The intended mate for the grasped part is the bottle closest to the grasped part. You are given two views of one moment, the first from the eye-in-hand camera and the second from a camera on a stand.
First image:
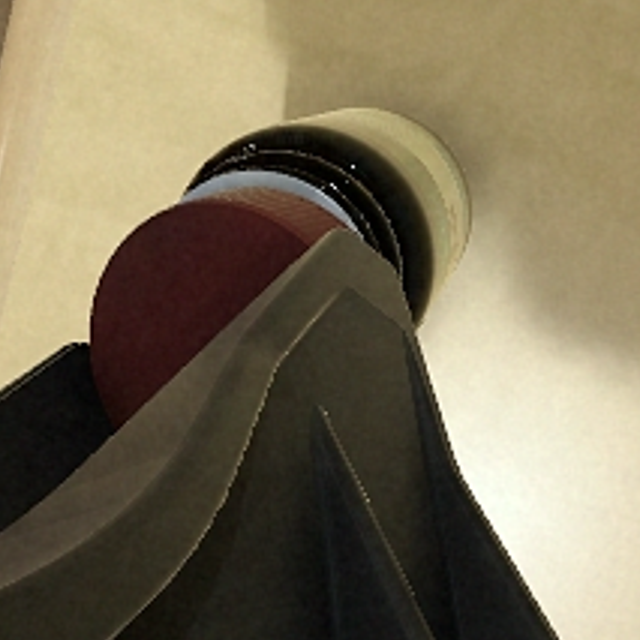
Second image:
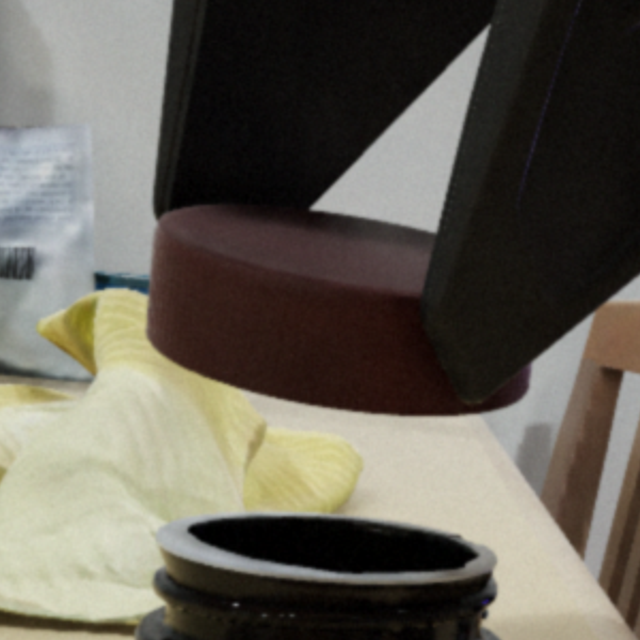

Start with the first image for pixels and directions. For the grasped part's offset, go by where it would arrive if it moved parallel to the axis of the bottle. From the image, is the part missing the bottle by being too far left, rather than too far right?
No
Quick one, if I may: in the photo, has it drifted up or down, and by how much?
Down, 2.2 mm
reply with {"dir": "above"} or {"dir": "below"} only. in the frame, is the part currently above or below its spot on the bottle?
{"dir": "below"}
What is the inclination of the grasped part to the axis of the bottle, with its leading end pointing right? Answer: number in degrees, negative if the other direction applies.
11
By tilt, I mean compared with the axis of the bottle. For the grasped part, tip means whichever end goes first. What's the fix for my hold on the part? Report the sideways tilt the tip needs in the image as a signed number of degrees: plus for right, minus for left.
-11°
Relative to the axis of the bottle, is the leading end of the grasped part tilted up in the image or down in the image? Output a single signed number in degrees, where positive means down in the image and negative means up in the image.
0
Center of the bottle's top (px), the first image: (257, 290)
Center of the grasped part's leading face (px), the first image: (261, 339)
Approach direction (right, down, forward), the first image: [0.28, -0.18, 0.94]
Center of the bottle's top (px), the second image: (330, 540)
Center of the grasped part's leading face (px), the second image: (342, 357)
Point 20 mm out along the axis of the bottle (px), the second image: (339, 349)
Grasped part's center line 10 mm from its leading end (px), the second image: (351, 262)
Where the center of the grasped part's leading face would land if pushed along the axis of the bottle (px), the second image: (333, 530)
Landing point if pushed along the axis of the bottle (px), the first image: (298, 307)
